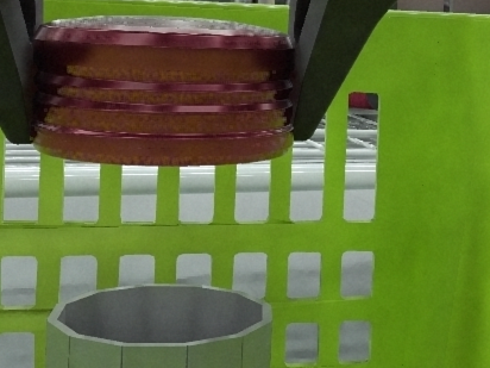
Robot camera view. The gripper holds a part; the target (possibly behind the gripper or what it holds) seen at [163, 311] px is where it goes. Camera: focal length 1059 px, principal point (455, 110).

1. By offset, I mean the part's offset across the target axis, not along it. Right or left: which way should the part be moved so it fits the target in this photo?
right
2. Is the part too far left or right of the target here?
left
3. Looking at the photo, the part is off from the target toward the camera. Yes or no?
No
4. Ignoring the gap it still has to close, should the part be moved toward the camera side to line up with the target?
Yes
